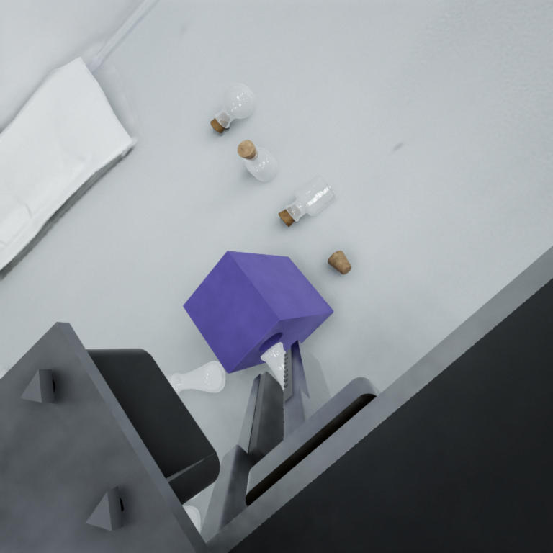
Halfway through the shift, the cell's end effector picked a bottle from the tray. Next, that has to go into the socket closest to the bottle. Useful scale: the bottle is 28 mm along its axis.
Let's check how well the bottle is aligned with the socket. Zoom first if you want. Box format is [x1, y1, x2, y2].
[220, 310, 320, 410]
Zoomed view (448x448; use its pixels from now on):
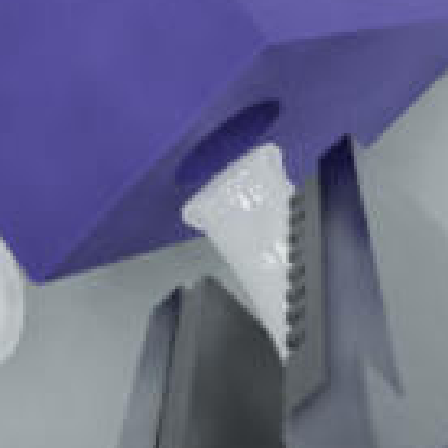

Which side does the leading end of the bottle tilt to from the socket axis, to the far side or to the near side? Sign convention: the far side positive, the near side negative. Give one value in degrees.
-7

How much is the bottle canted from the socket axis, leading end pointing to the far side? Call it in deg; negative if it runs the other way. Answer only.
-7

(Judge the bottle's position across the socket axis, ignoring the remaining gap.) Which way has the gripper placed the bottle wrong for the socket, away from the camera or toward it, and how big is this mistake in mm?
Toward the camera, 3.4 mm.

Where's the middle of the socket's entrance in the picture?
(227, 142)

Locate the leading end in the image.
(225, 175)

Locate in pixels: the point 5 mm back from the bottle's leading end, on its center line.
(259, 221)

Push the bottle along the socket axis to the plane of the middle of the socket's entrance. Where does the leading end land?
(204, 146)

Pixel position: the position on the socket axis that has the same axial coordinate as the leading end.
(248, 170)

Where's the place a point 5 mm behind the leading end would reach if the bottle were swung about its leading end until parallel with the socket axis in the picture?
(258, 221)

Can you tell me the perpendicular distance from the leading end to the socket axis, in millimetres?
3.9 mm
